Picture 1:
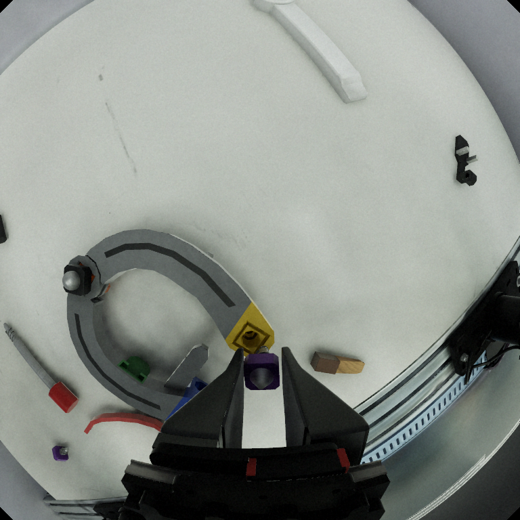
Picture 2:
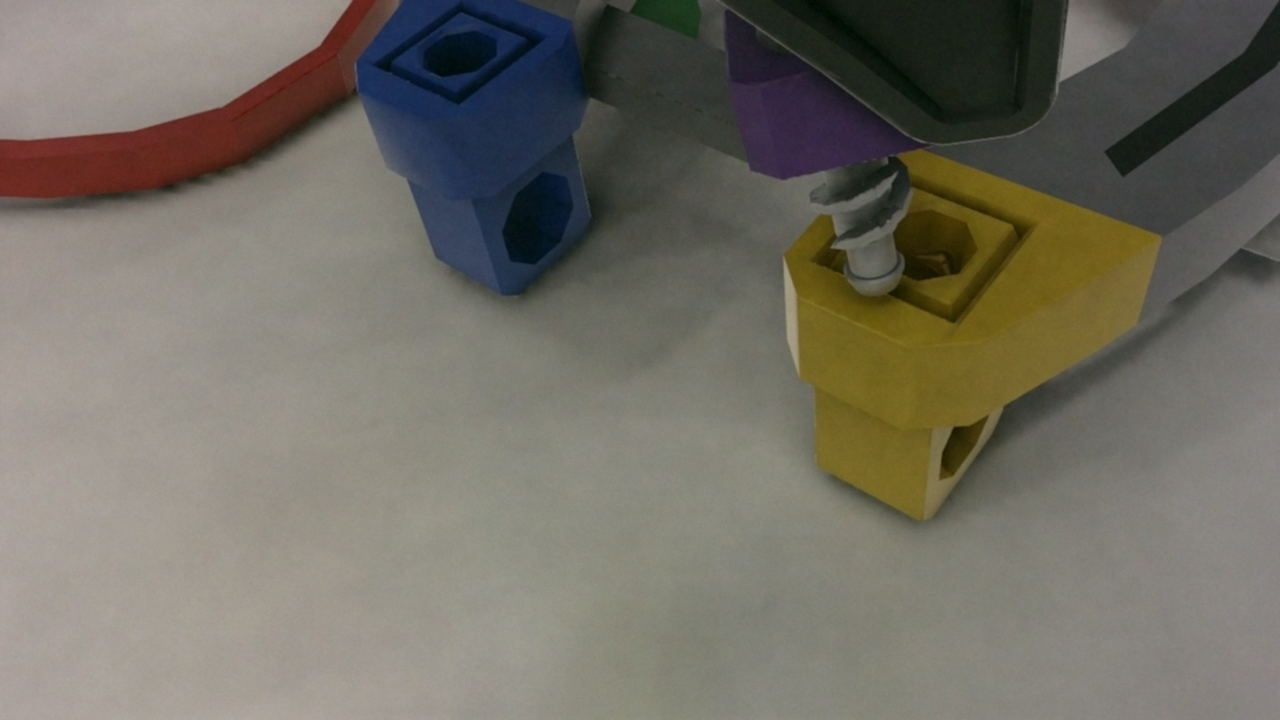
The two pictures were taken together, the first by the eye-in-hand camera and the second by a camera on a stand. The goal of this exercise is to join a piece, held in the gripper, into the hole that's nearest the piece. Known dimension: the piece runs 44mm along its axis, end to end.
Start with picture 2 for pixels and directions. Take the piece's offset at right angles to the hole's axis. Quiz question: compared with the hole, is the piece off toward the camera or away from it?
Toward it
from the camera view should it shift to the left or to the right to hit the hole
to the right
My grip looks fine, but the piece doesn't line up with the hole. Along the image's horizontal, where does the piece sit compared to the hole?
To the left of it.
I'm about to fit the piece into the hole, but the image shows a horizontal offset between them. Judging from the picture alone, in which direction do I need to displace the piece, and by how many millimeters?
Right, 5.3 mm.
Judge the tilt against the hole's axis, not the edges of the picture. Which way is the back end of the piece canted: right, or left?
It's canted left.
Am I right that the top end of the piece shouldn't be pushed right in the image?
No
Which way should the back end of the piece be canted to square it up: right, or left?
It should be canted right.
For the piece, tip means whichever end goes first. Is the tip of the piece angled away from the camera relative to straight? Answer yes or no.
no
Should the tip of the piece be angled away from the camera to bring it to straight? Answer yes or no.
yes
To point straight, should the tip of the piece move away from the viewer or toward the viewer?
away
